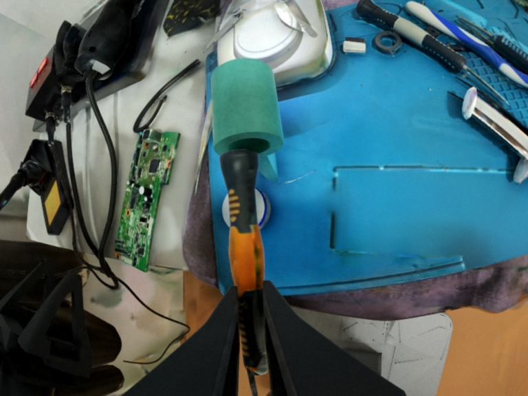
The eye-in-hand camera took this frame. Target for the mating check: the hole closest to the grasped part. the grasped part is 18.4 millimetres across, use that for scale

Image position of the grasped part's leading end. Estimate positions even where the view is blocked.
[238, 152]
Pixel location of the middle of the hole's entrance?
[249, 147]
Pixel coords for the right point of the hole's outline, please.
[270, 145]
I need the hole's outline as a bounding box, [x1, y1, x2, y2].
[227, 138, 270, 155]
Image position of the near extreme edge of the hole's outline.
[248, 138]
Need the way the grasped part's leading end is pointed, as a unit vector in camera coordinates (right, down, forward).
[-0.09, -0.98, 0.16]
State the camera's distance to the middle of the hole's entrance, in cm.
13.2 cm
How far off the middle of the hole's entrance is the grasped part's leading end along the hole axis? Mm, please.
5 mm
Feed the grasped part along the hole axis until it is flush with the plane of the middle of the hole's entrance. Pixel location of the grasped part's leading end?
[238, 143]
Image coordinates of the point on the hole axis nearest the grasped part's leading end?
[249, 156]
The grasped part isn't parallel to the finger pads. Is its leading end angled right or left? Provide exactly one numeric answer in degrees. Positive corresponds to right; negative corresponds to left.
-3
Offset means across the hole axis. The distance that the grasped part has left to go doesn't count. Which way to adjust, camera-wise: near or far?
Far.
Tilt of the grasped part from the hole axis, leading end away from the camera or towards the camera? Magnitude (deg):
3 degrees towards
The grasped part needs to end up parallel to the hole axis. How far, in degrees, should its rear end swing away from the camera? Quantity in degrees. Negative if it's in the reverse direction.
-3
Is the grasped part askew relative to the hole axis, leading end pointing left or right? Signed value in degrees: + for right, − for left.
1
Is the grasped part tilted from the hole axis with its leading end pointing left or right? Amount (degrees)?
1 degree right
